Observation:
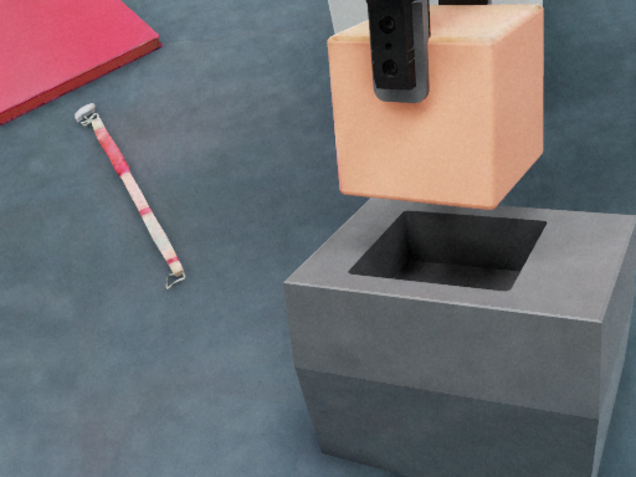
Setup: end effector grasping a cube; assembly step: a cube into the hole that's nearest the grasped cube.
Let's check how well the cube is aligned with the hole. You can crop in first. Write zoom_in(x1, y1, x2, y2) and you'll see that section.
zoom_in(230, 0, 620, 390)
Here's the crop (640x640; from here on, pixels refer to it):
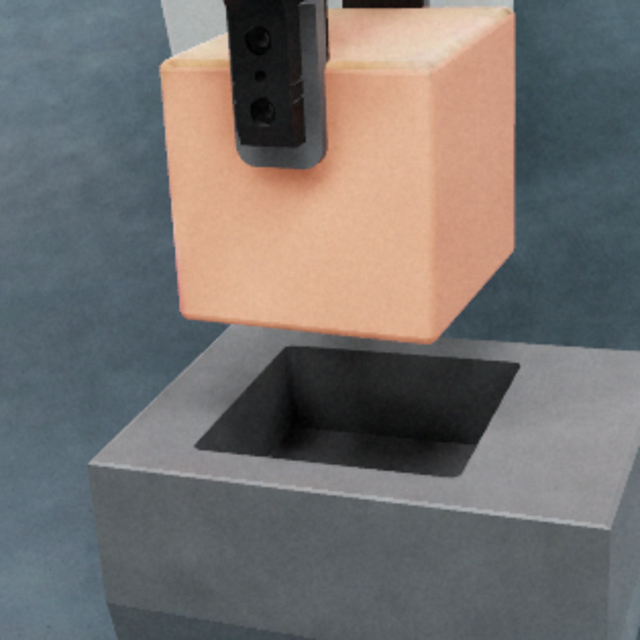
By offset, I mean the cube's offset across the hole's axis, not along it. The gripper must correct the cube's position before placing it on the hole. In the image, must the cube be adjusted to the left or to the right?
To the right
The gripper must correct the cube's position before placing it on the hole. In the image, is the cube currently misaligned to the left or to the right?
To the left
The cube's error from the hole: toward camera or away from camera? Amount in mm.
Away from camera, 8 mm.
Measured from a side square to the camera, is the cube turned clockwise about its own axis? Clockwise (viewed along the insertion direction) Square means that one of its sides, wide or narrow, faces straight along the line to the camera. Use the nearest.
Yes
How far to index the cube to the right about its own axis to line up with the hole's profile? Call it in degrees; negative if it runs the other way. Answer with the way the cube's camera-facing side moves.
3
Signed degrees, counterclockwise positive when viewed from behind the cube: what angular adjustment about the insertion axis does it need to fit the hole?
+3
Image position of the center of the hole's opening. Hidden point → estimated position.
(362, 404)
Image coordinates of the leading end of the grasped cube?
(352, 285)
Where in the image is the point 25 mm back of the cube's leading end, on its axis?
(348, 195)
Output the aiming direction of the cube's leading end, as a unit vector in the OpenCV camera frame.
[0.10, 0.91, 0.41]
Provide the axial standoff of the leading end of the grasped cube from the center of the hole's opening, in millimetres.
31
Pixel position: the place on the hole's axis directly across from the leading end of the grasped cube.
(357, 296)
